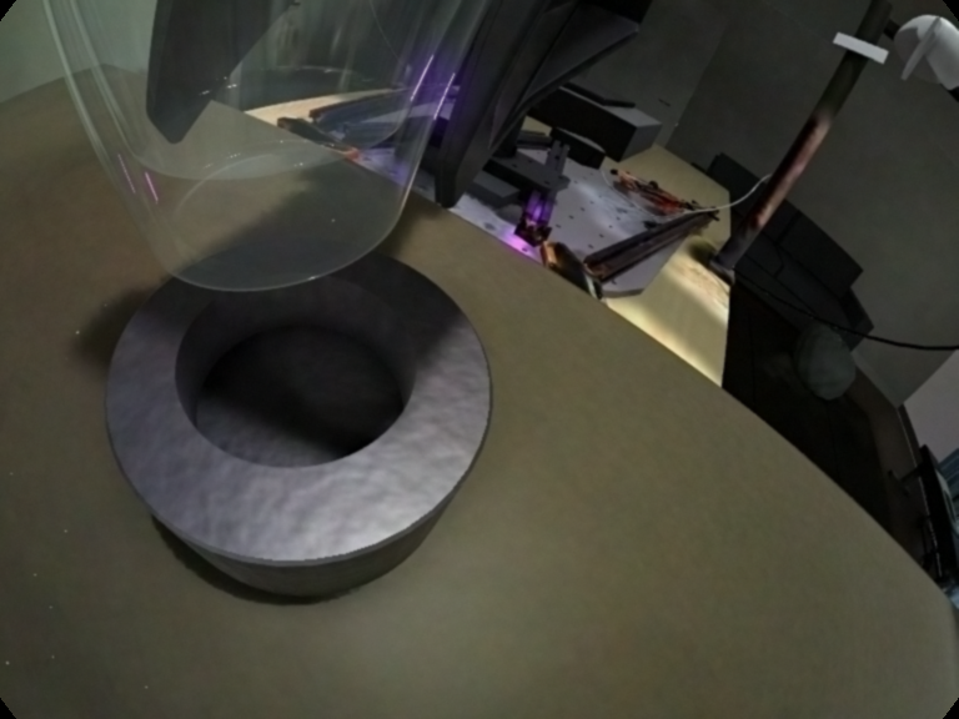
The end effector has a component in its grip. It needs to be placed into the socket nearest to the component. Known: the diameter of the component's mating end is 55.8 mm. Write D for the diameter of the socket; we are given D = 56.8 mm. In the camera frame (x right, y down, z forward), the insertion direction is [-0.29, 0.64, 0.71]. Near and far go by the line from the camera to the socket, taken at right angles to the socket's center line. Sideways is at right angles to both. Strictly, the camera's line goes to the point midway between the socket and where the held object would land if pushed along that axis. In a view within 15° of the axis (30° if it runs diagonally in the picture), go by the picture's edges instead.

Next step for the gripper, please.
Tilt the component's back end 5.1° right and 4.6° to the far side, pivoting on its lower end. Shift the component 0.35 cm right and 0.95 cm to the near side. Then push it straight in.

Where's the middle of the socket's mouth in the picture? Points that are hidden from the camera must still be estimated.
[294, 351]

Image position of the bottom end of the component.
[273, 201]

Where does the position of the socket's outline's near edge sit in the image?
[311, 466]

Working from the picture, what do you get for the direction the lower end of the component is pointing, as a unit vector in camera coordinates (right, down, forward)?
[-0.24, 0.57, 0.79]

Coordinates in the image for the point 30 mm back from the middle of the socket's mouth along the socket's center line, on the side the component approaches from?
[291, 238]

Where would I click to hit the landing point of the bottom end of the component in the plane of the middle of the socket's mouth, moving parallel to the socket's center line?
[277, 323]

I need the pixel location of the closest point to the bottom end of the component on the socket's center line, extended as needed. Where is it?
[292, 226]
